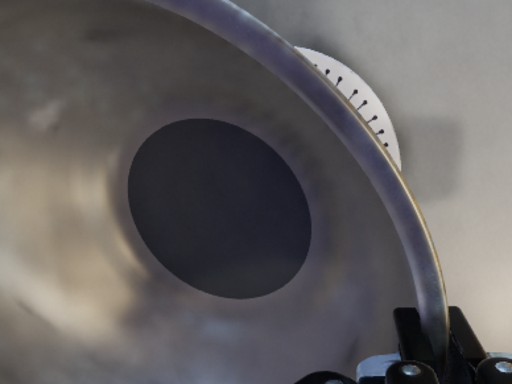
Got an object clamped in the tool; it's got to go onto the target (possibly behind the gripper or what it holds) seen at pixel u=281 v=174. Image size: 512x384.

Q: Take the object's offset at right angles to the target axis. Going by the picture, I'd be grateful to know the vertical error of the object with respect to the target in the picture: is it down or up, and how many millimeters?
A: Down, 15.7 mm
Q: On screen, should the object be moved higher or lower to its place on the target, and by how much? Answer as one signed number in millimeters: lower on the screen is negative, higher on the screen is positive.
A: +15.7 mm
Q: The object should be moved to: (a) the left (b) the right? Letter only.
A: b
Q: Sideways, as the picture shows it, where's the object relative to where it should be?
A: Too far left
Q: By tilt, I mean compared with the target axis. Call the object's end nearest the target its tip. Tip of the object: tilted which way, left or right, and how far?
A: 9.2° to the right
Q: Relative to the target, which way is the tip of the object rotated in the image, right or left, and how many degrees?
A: Right, 9.2 degrees
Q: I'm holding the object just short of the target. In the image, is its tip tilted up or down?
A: Up
